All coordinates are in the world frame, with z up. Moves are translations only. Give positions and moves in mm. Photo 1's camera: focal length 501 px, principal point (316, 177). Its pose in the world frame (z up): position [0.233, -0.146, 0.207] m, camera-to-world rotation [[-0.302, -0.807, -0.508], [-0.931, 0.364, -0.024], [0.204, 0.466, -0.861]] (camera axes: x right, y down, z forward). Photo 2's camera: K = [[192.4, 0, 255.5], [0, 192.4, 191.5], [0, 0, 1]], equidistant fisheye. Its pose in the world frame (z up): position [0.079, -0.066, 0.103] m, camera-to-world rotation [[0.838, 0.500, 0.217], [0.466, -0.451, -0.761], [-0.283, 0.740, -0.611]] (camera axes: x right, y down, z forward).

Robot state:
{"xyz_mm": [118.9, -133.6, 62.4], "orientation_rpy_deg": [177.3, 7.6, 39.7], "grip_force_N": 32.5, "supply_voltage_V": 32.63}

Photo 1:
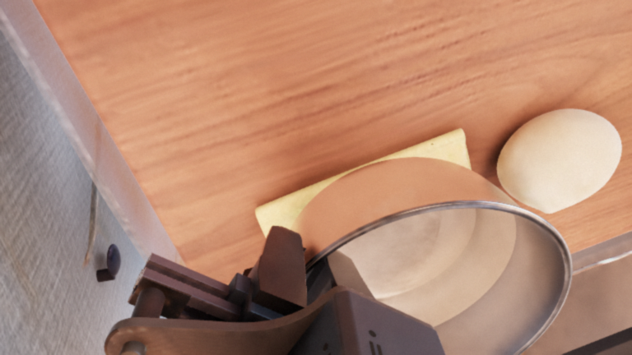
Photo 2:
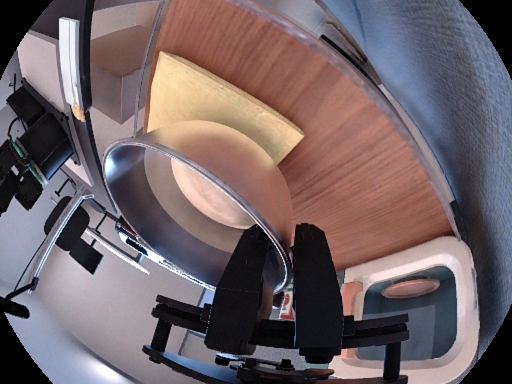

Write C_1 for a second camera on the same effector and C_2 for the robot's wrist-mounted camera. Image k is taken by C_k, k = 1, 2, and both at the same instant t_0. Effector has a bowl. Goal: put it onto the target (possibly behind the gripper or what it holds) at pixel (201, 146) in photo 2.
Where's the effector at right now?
[118.9, -133.6, 62.4]
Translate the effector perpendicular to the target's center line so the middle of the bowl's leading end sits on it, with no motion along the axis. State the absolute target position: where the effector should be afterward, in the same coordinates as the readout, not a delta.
[92.4, -133.2, 62.4]
